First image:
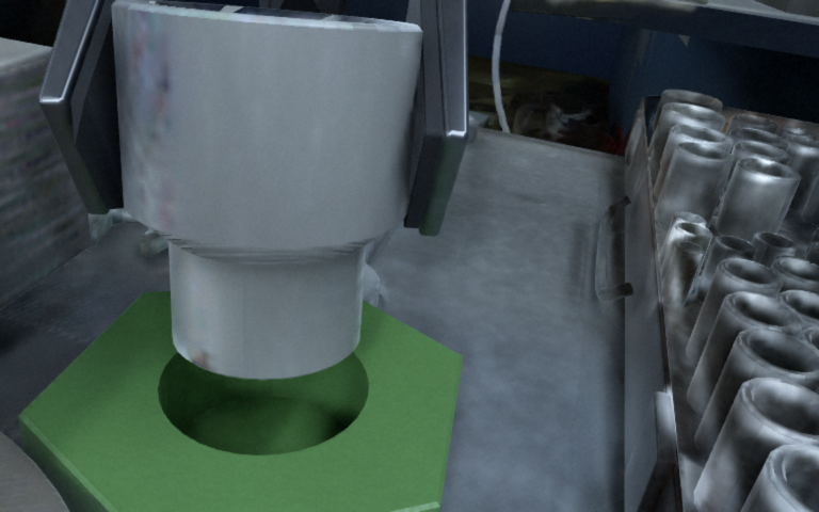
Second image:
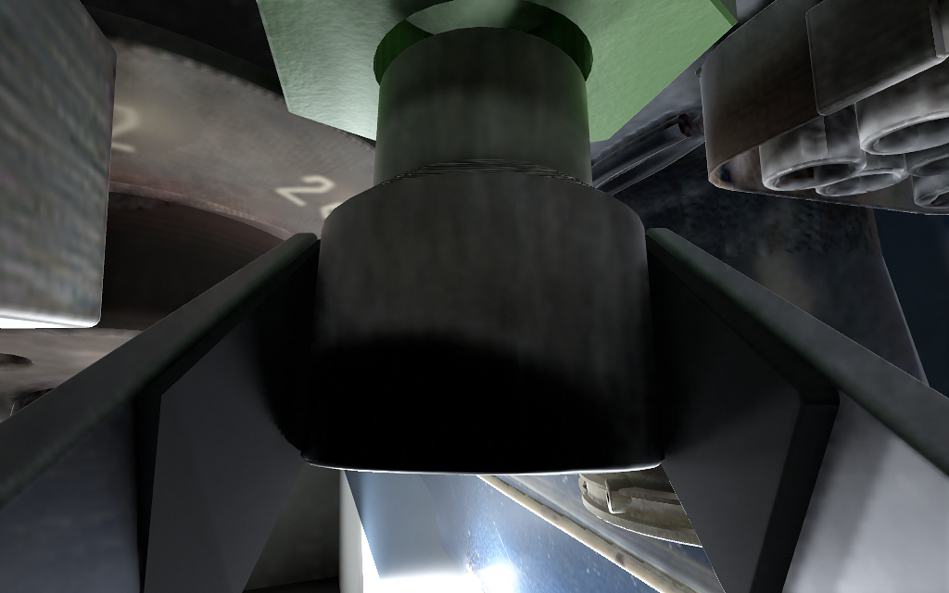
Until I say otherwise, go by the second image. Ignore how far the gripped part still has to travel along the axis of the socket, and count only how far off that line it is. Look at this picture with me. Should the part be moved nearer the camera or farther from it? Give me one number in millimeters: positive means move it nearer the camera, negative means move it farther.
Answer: -5 mm
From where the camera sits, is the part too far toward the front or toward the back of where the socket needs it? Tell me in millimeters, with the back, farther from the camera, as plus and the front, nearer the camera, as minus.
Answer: -5 mm
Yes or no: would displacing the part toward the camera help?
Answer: No
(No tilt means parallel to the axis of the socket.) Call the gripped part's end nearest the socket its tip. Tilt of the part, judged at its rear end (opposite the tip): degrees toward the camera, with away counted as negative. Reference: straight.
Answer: 7.8°
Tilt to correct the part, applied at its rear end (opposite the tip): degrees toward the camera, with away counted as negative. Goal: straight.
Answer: -7.8°
